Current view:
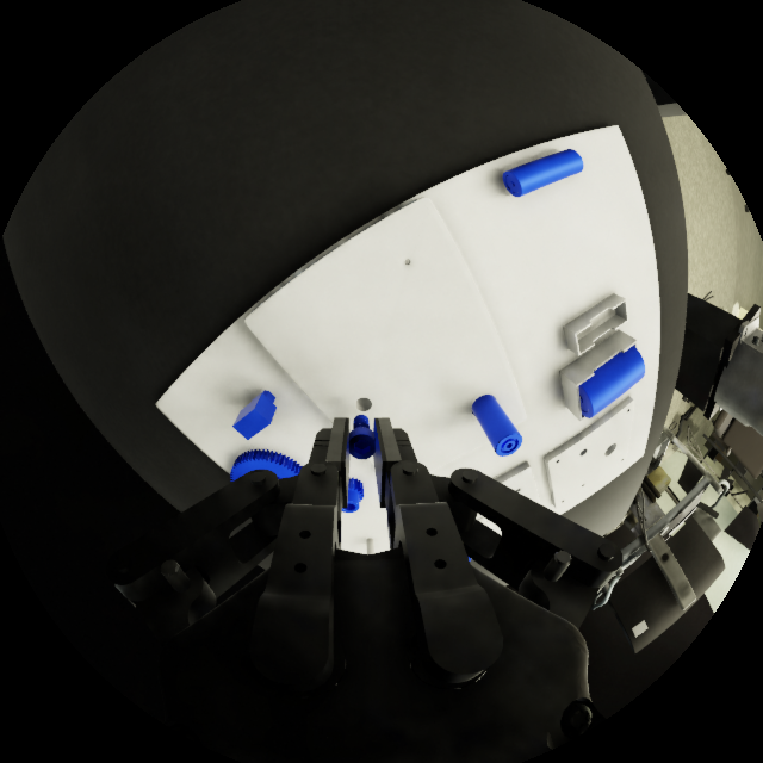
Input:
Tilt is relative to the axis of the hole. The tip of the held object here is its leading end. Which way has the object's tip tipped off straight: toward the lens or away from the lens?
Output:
Away from the lens, by 15°.
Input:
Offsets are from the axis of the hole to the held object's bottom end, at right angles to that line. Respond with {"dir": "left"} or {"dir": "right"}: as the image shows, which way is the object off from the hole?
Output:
{"dir": "left"}
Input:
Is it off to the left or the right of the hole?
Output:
left
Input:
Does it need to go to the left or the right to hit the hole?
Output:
right
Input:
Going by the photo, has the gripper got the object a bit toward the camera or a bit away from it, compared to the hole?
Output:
A bit away from the camera, 3.1 mm.
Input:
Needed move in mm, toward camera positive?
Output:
3.1 mm
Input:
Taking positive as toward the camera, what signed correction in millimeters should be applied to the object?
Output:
+3.1 mm
